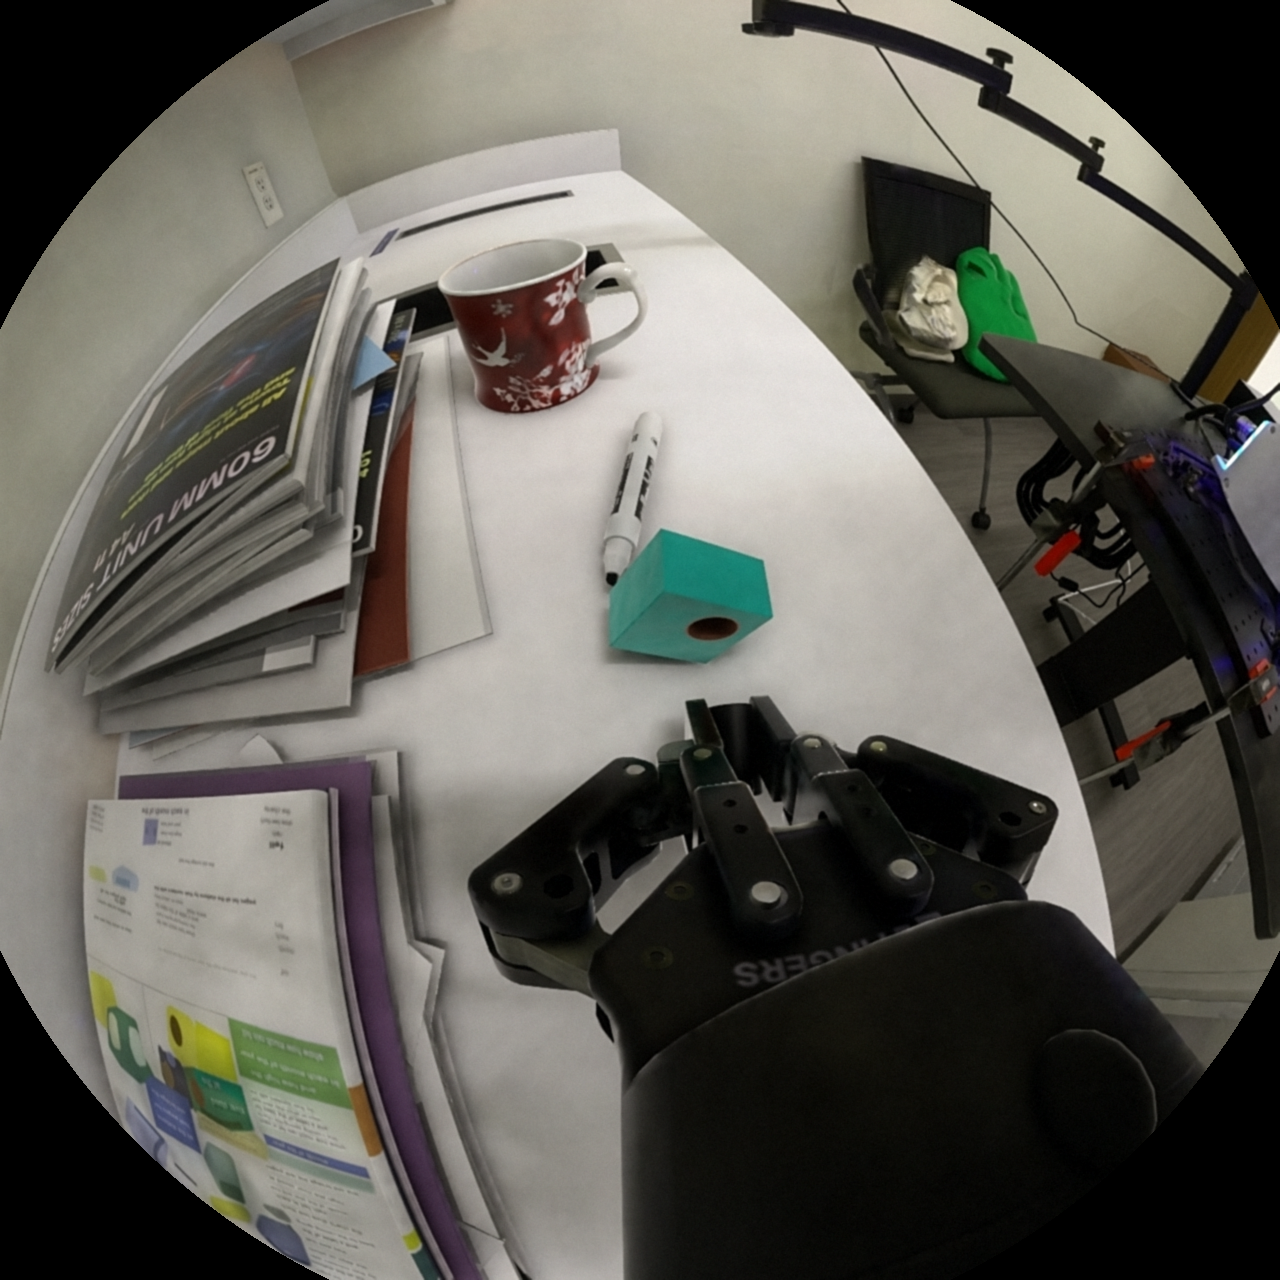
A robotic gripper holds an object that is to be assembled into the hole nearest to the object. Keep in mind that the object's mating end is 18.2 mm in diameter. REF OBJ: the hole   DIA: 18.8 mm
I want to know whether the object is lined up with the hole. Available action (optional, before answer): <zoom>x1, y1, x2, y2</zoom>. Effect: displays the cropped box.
<zoom>610, 610, 820, 820</zoom>
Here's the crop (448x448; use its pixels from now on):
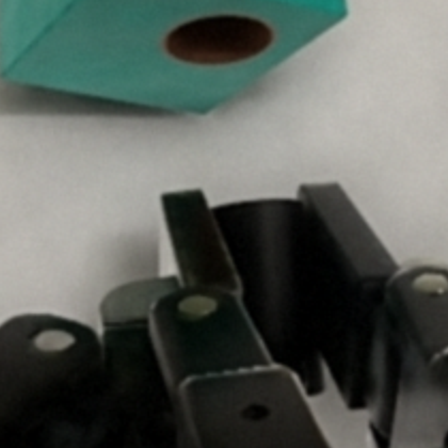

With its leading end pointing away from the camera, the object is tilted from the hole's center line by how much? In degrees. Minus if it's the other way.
-11

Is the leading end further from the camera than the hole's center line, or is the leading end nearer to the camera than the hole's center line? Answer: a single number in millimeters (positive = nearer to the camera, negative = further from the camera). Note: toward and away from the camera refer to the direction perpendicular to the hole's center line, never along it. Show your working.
Leading end at (254,205), hole at (218,40)
Gap along the axis ≈ 28.7 mm
Pushed straight in, it lands at (239,50)
Its miss has a component of 11.3 px further from the camera
Scale that way ≈ 2.54 px/mm
Offset = 11.3 / 2.54 = 4.4 mm
Final answer: -4.4

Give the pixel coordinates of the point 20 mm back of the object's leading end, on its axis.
(264,325)

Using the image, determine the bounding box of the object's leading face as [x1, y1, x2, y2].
[205, 197, 304, 212]

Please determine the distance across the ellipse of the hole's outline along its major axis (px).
108 px

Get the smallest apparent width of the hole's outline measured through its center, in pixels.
48 px

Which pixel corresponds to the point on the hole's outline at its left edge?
(165,46)

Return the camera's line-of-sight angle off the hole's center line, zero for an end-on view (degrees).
63°

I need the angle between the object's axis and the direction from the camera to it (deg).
83°

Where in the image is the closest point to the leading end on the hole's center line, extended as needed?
(233,198)

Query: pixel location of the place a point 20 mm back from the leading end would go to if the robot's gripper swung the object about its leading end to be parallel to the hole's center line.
(264,323)
